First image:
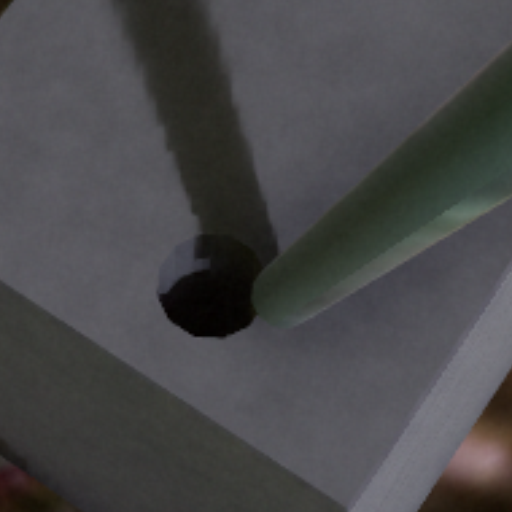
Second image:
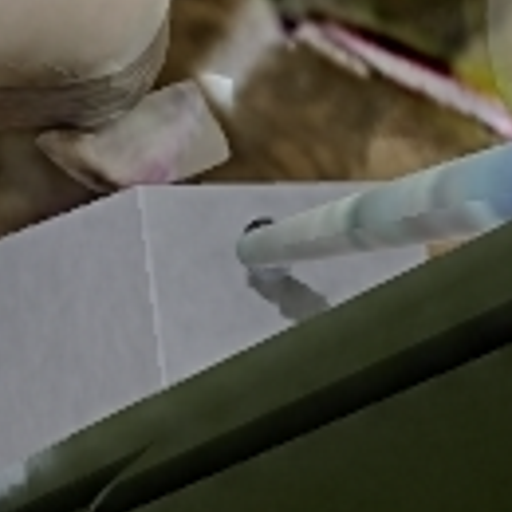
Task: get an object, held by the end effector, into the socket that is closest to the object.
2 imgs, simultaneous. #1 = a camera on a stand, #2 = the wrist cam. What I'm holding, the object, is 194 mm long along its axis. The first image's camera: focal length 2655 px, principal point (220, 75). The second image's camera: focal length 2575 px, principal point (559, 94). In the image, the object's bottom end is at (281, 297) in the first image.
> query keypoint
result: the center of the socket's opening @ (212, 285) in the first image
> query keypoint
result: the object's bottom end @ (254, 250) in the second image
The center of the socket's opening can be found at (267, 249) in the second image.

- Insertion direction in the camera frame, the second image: [-0.66, 0.24, 0.71]
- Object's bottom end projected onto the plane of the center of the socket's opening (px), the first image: (279, 316)
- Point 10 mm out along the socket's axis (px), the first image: (213, 225)
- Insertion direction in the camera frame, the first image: [-0.01, 0.39, 0.92]

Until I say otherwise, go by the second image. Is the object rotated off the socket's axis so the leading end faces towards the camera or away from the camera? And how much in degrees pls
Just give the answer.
Away, 17°

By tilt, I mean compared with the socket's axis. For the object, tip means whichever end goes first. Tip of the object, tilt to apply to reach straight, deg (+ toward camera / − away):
17°

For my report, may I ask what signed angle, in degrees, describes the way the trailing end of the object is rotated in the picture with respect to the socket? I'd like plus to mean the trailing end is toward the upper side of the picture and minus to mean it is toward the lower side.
-2°

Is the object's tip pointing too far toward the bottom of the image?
No
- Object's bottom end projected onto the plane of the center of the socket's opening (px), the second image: (232, 257)
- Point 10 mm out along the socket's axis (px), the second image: (330, 228)
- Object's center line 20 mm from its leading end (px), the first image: (413, 201)

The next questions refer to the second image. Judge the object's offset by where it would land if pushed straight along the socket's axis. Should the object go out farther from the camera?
Yes

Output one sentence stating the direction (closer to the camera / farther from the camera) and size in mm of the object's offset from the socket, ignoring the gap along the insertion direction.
The object is 4.2 mm closer to the camera.
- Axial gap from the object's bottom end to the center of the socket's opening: 3.4 mm

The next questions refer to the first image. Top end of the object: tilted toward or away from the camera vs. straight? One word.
toward
